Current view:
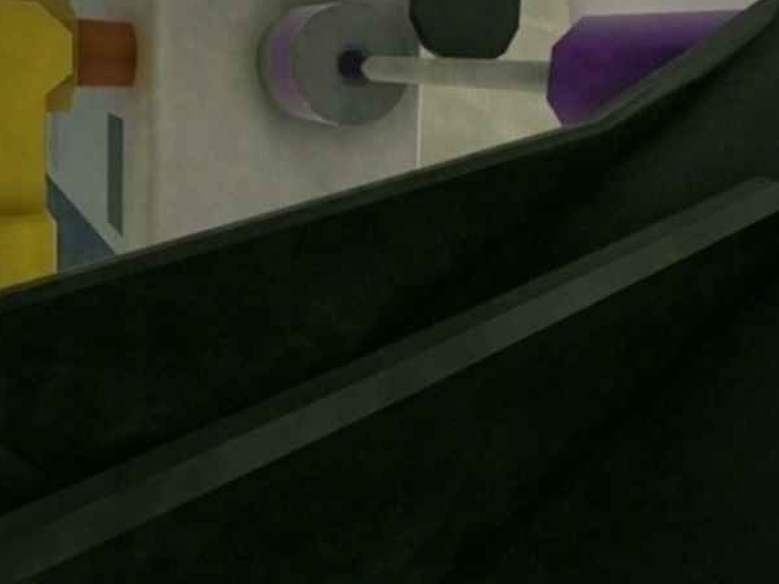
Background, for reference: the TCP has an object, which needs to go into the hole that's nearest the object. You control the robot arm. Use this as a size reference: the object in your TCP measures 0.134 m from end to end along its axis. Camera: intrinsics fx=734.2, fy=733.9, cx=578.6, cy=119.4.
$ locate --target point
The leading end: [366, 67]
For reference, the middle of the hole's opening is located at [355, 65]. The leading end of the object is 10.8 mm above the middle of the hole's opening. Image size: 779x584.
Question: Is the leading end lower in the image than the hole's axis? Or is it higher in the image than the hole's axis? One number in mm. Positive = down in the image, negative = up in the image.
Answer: 0.5
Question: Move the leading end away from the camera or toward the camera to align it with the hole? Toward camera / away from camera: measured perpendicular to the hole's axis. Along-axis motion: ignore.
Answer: Away
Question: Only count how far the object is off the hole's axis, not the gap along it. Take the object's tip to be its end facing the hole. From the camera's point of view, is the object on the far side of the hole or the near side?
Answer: The near side
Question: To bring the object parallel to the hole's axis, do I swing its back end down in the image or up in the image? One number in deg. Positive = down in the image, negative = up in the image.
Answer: 0.0
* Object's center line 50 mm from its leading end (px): [506, 75]
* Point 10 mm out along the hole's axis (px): [374, 66]
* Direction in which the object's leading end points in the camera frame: [-0.67, -0.08, 0.74]
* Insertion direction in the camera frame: [-0.66, -0.08, 0.75]
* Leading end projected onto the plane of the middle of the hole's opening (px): [345, 66]
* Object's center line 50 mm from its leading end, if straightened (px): [503, 75]
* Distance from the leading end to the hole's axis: 2.3 mm
